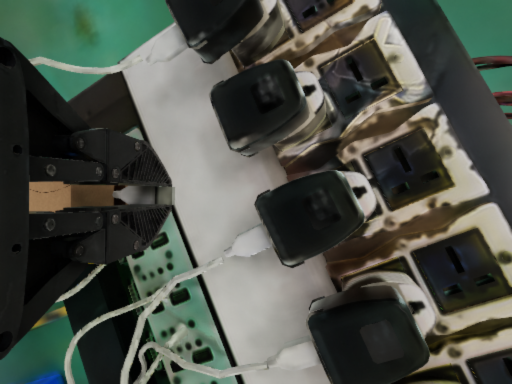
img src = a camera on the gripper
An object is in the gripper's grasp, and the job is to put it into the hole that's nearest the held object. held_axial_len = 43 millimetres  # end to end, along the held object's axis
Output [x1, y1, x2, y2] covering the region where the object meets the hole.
[80, 130, 200, 250]
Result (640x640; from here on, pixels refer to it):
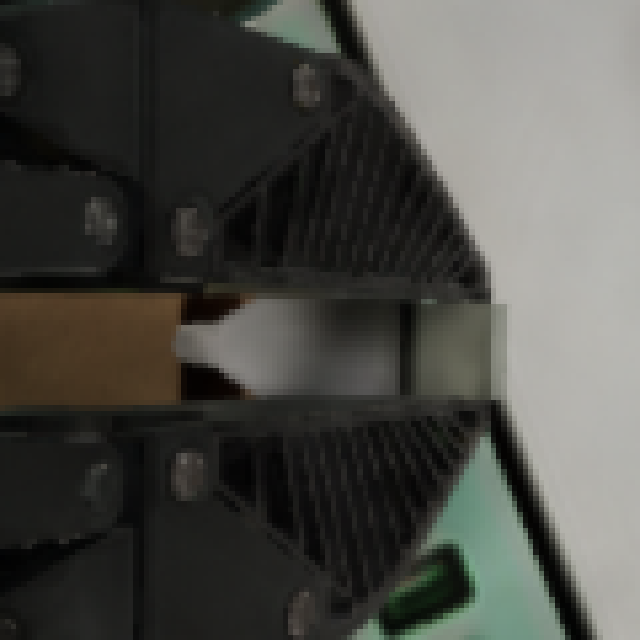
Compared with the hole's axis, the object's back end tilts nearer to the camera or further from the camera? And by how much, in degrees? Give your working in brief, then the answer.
Leading end at [185, 343]
30 mm back along its center line: [401, 348]
If it were straight, that would be at [389, 345]
The difference has a component of 13.8 px further from the camera
At about 4.68 px/mm, that's 13.8 / 4.68 = 2.9 mm
Its back end leans asin(2.9 / 30) = 6° that way, so its leading end points nearer to the camera
=> Further, 6°
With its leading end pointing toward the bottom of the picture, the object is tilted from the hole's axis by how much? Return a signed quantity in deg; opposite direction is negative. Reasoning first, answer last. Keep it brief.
Leading end at [185, 343]
30 mm back along its center line: [401, 348]
If it were straight, that would be at [389, 345]
The difference has a component of 3.1 px toward the bottom of the picture
At about 7.92 px/mm, that's 3.1 / 7.92 = 0.4 mm
Its back end leans asin(0.4 / 30) = 1° that way, so its leading end points toward the top of the picture
=> -1
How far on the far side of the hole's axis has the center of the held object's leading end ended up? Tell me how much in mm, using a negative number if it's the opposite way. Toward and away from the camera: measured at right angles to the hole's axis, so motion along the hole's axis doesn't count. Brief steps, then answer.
Leading end at [185, 343], hole at [212, 357]
Gap along the axis ≈ 3.6 mm
Pushed straight in, it lands at [161, 343]
Its miss has a component of 51.1 px nearer to the camera
Scale that way ≈ 5.44 px/mm
Offset = 51.1 / 5.44 = 9.4 mm
=> -9.4
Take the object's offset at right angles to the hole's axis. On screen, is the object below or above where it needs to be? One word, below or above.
above
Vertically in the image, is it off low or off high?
High
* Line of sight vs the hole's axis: 50°
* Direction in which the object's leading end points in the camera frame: [-0.99, -0.02, 0.14]
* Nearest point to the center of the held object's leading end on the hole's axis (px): [235, 357]
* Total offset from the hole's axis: 9.6 mm
